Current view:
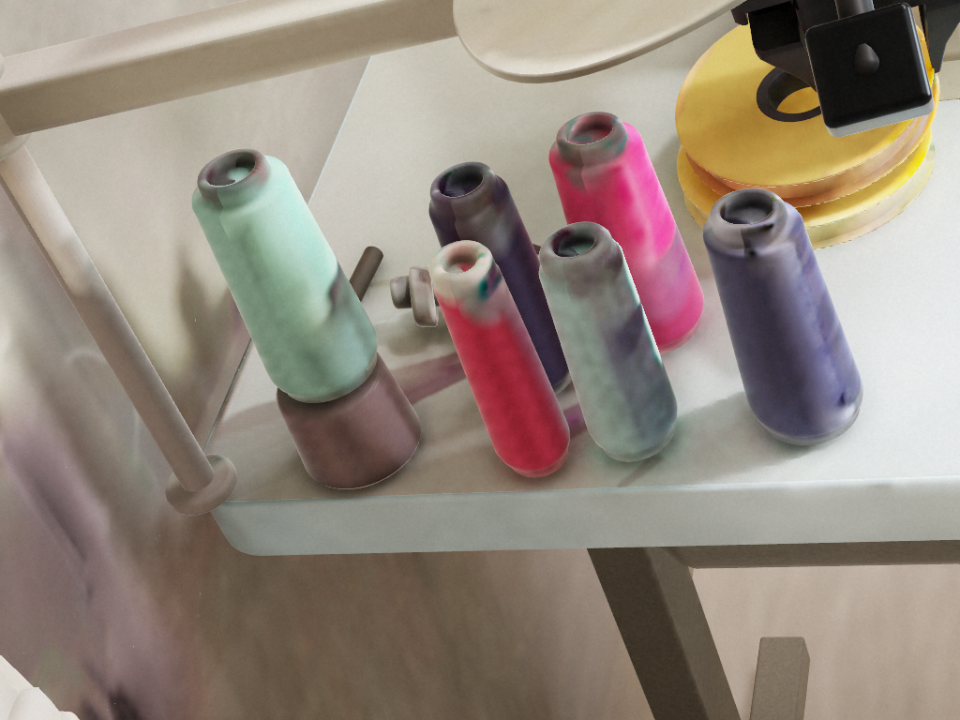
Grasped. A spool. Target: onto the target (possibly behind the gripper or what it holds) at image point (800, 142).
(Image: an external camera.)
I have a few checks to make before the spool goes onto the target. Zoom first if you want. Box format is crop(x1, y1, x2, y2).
crop(470, 0, 960, 490)
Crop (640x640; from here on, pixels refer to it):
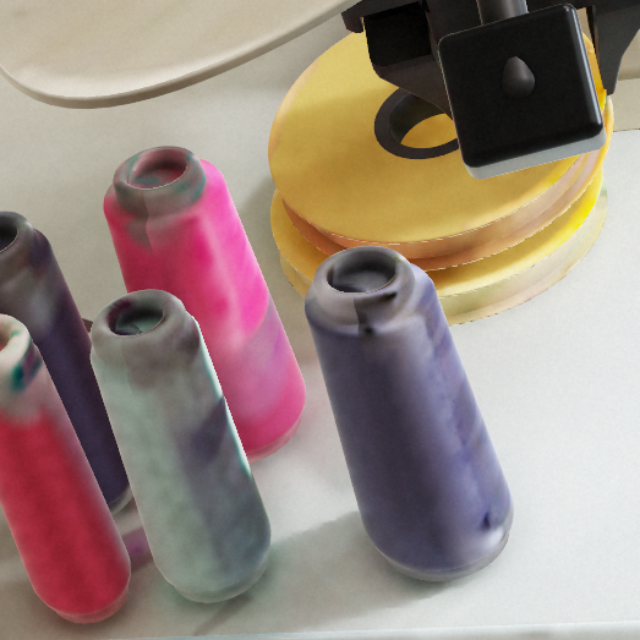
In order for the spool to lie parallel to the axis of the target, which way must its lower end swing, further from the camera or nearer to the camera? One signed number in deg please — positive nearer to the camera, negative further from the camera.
7
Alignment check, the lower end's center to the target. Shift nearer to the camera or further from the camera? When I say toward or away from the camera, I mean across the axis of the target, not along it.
nearer
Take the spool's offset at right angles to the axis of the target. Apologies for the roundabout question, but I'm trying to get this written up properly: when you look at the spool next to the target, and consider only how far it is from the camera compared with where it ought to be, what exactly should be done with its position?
Move it closer to the camera
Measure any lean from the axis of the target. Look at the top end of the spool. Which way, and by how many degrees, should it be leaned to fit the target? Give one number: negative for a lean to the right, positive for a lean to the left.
-4°
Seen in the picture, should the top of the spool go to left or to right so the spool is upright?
right
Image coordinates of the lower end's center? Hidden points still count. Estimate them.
(442, 145)
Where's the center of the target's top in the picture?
(431, 186)
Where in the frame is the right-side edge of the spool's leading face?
(610, 96)
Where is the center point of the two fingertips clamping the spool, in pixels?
(536, 101)
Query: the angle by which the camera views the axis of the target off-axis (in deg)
53
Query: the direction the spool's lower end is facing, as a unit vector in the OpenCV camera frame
[0.36, 0.59, 0.72]
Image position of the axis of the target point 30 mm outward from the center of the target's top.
(416, 120)
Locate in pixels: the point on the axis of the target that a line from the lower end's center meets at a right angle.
(424, 156)
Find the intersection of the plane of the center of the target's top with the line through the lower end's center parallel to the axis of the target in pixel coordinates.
(449, 176)
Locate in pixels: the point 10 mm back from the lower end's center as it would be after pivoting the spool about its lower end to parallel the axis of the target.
(437, 123)
